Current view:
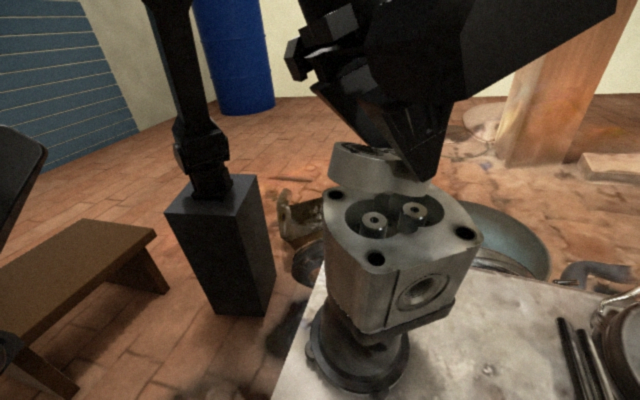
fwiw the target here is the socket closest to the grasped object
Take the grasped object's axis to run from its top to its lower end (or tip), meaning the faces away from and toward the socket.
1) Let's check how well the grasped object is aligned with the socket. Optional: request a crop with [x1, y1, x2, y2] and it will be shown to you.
[260, 50, 530, 320]
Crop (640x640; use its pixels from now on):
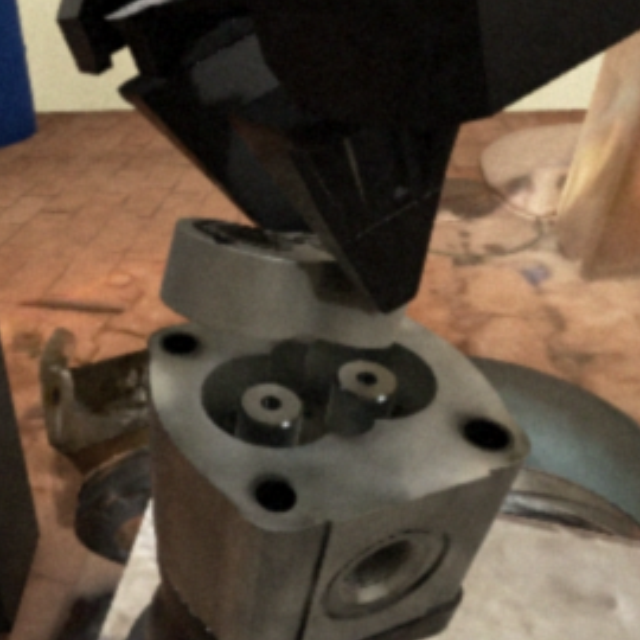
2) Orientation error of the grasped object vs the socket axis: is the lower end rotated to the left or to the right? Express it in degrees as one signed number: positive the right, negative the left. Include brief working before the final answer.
Lower end at (278, 316)
20 mm back along its center line: (298, 251)
If it were straight, that would be at (286, 257)
The difference has a component of 10.7 px to the right
At about 3.64 px/mm, that's 10.7 / 3.64 = 2.9 mm
Its top leans asin(2.9 / 20) = 8° that way, so its lower end points to the left
=> -8
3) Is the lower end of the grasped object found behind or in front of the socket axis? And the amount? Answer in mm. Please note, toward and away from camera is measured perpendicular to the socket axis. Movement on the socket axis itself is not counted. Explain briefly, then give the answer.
Lower end at (278, 316), socket at (318, 384)
Gap along the axis ≈ 21.1 mm
Pushed straight in, it lands at (270, 371)
Its miss has a component of 5.4 px away from the viewer
Scale that way ≈ 2.04 px/mm
Offset = 5.4 / 2.04 = 2.6 mm
=> Behind, 2.6 mm
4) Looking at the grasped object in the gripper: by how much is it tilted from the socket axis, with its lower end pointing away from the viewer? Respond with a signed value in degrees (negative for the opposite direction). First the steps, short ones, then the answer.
If it were straight, the grasped object would be seen about 56° from end-on
It's seen about 75° from end-on
Its top leans 75 - 56 = 19° away from the viewer, so its lower end points toward the viewer
=> -19
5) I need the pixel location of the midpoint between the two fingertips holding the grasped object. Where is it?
(341, 278)
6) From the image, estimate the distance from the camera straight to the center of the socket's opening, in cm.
20.2 cm
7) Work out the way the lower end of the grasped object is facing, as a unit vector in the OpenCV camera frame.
[-0.21, 0.90, 0.37]
